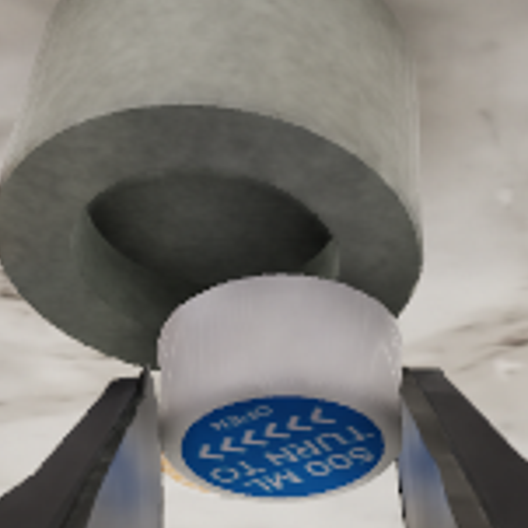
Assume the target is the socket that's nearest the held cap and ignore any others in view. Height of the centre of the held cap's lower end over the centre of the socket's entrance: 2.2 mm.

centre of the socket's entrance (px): (204, 261)
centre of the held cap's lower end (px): (280, 349)
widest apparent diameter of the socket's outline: 269 px
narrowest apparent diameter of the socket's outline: 168 px
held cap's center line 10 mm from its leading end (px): (281, 415)
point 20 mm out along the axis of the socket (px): (187, 403)
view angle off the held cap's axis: 55 deg
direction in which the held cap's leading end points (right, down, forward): [-0.03, -0.76, 0.65]
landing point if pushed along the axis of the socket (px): (281, 335)
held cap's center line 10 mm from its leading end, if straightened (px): (276, 416)
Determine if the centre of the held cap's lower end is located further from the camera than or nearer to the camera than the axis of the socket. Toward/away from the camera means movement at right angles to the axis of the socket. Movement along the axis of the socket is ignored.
further
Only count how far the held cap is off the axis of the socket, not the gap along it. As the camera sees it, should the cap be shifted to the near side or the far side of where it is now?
the near side
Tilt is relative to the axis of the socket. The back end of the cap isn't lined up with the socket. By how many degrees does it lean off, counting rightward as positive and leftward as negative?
+4°
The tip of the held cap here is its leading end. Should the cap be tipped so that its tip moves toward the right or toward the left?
Its tip should move toward the right.
